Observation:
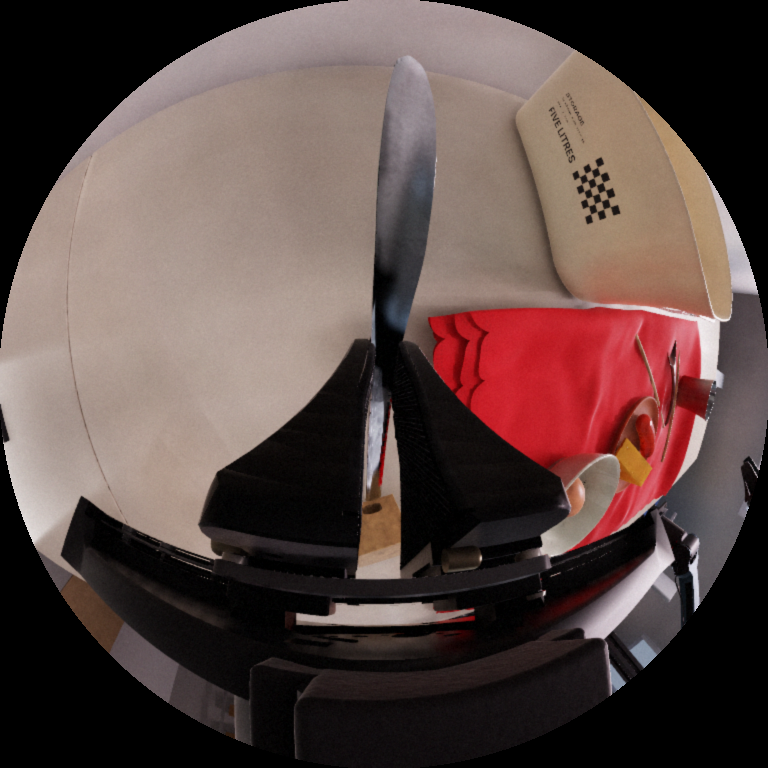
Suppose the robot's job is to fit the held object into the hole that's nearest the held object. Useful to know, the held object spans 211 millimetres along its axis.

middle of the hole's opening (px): (372,508)
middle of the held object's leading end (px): (372,498)
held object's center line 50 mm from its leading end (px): (376,457)
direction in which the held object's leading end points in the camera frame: [-0.07, 0.76, 0.64]
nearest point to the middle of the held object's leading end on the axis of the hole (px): (372,500)
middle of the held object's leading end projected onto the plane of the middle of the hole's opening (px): (372,506)
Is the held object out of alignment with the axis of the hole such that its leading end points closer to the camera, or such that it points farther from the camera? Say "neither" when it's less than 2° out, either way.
neither
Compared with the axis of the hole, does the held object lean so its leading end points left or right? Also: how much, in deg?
left, 1°
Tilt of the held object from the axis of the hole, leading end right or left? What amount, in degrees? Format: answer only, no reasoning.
left, 1°
